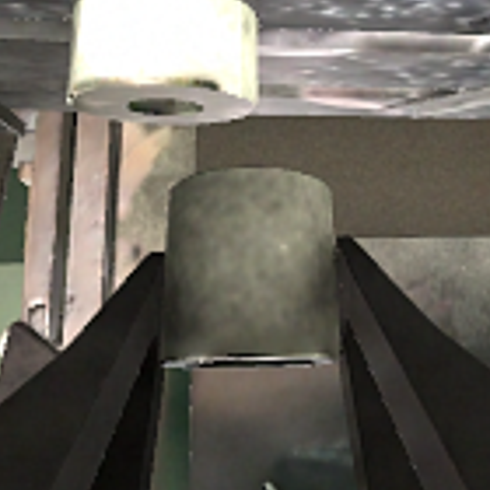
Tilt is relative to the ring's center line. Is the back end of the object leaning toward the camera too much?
Yes
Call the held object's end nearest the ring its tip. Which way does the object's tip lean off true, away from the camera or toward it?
Away
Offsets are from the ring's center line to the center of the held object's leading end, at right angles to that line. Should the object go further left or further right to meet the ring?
left
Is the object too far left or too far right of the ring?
right
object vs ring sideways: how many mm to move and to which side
18.4 mm, left
